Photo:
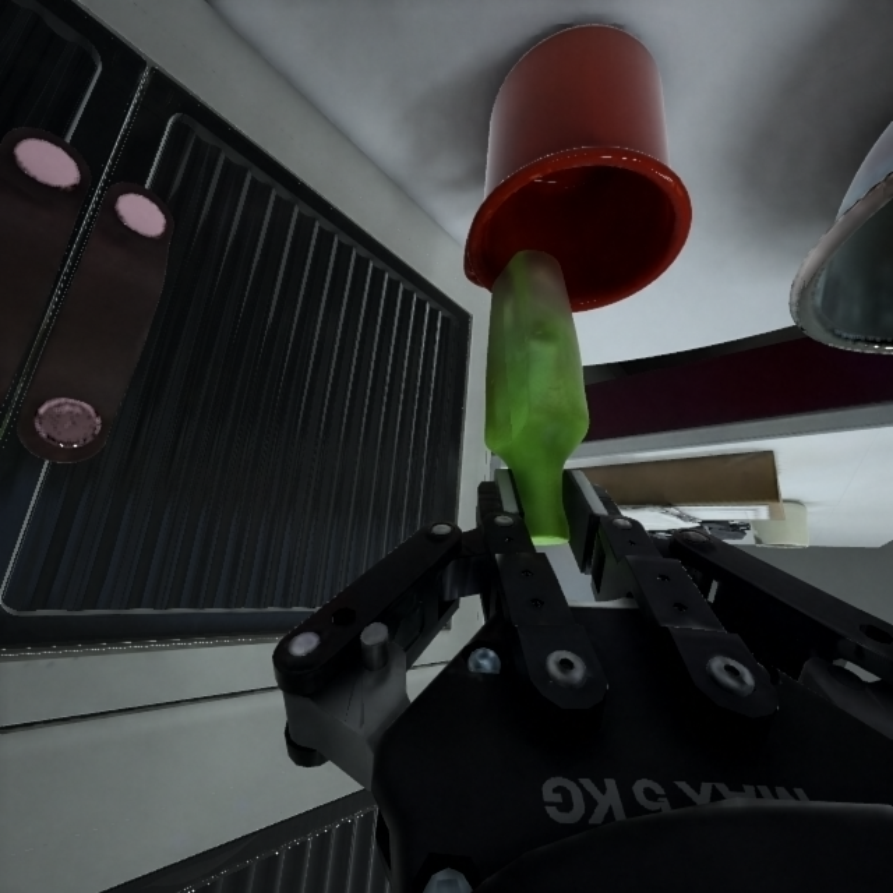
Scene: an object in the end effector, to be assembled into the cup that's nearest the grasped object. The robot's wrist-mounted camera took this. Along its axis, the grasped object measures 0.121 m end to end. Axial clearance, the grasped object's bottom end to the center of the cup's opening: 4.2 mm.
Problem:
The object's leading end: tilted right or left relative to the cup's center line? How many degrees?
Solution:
Left, 4°

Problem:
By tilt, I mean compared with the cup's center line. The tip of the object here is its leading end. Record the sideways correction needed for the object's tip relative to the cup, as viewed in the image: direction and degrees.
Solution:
Right, 4°

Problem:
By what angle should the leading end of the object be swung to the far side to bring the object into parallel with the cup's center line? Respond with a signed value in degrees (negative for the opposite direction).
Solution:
-3

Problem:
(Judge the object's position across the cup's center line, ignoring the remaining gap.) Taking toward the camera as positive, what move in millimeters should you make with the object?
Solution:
6.8 mm

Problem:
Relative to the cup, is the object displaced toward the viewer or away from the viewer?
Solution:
Away from the viewer

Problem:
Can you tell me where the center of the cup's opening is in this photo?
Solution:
(571, 253)

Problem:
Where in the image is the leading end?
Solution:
(525, 275)

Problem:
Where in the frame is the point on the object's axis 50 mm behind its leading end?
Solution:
(530, 370)

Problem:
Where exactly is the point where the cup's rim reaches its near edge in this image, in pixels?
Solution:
(579, 166)

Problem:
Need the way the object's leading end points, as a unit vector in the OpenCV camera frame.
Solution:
[0.02, -0.94, 0.34]

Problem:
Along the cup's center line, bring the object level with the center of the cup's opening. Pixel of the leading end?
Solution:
(525, 268)

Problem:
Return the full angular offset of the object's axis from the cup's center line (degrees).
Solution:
5°
